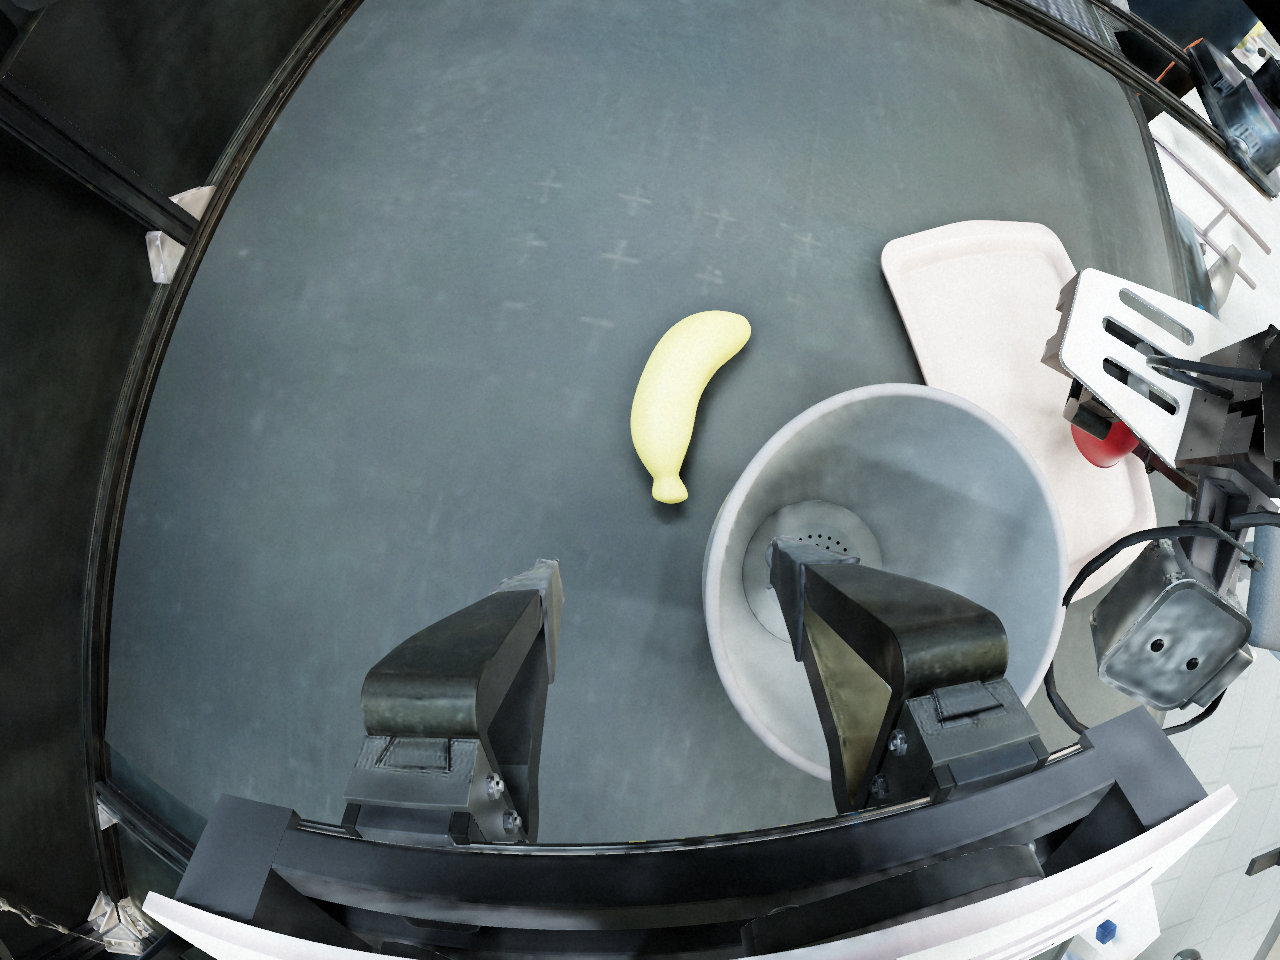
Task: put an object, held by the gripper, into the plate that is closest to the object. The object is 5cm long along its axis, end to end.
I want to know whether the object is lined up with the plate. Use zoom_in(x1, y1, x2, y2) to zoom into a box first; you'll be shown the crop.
zoom_in(630, 110, 1280, 760)
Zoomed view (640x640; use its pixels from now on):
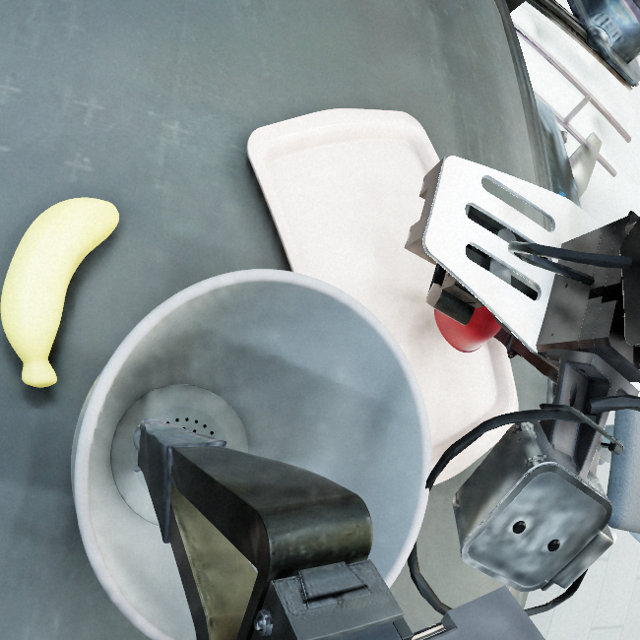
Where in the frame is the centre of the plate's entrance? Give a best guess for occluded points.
[410, 283]
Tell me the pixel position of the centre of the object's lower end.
[460, 316]
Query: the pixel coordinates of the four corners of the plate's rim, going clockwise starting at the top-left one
[250, 139], [417, 117], [519, 413], [367, 498]
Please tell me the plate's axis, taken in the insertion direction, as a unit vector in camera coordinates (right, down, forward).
[0.03, 0.12, 0.99]
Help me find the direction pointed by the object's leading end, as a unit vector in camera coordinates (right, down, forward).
[0.25, 0.23, 0.94]
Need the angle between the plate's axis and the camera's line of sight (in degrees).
43°
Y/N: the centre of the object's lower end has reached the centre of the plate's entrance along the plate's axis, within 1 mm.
no
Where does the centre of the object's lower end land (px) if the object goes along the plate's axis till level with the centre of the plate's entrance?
[447, 320]
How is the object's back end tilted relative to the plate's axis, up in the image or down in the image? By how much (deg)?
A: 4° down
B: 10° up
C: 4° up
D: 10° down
B
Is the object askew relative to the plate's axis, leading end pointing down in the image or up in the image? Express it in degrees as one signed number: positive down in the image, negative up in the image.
10
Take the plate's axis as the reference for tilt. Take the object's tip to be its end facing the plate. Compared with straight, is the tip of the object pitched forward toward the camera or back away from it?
The tip is pitched back away from the camera.
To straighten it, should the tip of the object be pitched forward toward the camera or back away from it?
The tip should be pitched forward toward the camera.
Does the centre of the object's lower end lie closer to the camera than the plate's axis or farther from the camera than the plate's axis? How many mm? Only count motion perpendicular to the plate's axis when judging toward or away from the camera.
farther, 22 mm
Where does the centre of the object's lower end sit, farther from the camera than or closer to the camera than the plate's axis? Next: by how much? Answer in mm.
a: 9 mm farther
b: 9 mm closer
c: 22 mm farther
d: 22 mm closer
c
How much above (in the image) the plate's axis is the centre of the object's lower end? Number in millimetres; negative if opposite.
-27
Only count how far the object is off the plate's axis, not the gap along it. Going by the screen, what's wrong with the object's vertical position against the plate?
It's low
